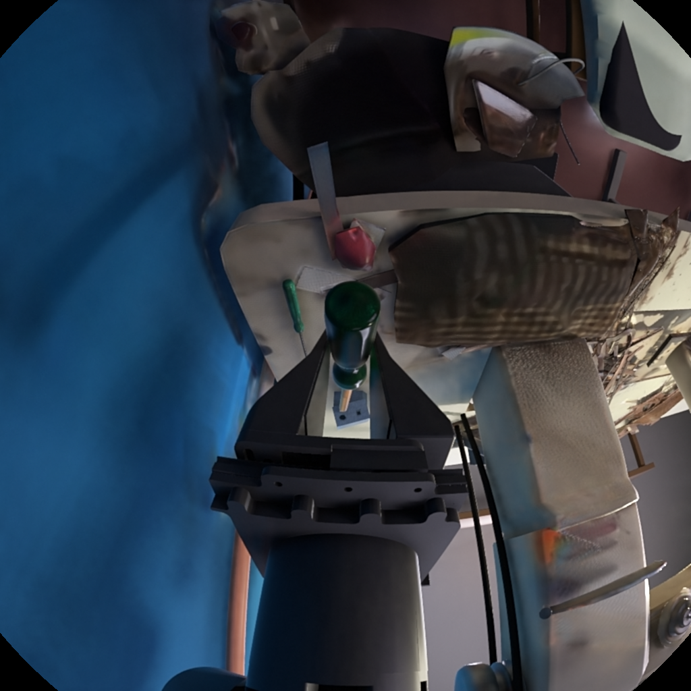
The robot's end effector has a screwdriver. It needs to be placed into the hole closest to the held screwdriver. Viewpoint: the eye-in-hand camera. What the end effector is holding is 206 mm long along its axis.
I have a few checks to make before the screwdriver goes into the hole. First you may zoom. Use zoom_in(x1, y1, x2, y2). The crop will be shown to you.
zoom_in(310, 360, 410, 460)
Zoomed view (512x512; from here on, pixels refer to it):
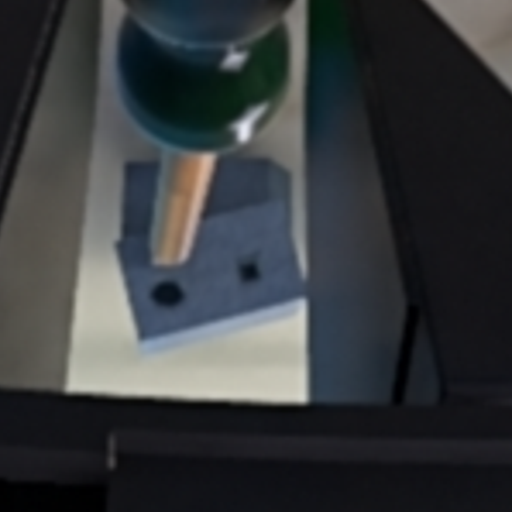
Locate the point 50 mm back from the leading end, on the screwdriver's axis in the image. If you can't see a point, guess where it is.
x=171, y=198
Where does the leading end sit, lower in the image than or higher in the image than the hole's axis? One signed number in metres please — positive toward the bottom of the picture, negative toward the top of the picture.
-0.0055
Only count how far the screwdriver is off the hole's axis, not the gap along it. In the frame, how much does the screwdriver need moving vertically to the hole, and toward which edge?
5.5 mm, toward the bottom edge
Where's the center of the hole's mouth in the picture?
x=166, y=289
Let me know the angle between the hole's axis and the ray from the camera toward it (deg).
6 degrees
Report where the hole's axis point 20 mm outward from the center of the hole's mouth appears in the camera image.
x=167, y=277
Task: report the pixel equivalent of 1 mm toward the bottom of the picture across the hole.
5.0
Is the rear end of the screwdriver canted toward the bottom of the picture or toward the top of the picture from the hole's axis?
up
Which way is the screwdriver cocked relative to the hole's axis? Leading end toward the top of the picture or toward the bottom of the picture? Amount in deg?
down, 4 degrees
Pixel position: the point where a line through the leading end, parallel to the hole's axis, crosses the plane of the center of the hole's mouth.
x=167, y=261
